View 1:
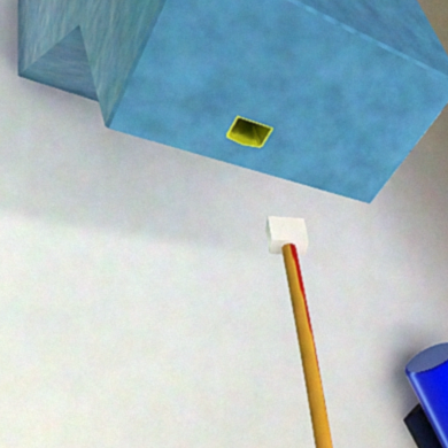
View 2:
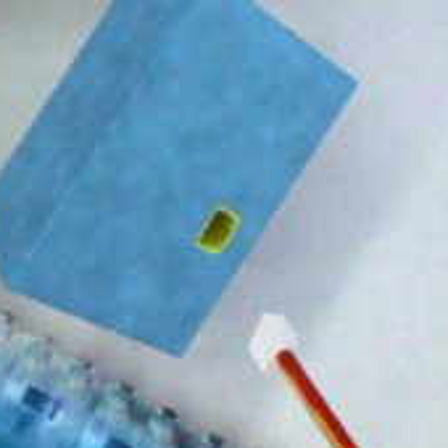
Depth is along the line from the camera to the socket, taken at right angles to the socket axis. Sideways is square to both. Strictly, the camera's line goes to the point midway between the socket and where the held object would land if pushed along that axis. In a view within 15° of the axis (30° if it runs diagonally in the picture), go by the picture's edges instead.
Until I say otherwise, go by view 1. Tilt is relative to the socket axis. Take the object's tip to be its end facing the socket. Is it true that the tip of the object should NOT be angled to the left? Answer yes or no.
no
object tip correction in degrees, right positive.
-5
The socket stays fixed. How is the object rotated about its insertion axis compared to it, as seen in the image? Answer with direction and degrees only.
counterclockwise 20 degrees
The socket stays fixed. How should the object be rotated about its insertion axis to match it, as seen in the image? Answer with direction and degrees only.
clockwise 20 degrees
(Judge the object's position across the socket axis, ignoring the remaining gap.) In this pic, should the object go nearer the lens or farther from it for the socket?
Farther
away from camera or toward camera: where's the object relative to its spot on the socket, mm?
toward camera, 6.3 mm
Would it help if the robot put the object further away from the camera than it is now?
Yes
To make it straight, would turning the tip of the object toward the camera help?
Yes
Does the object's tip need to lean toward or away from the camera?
It needs to lean toward the camera.
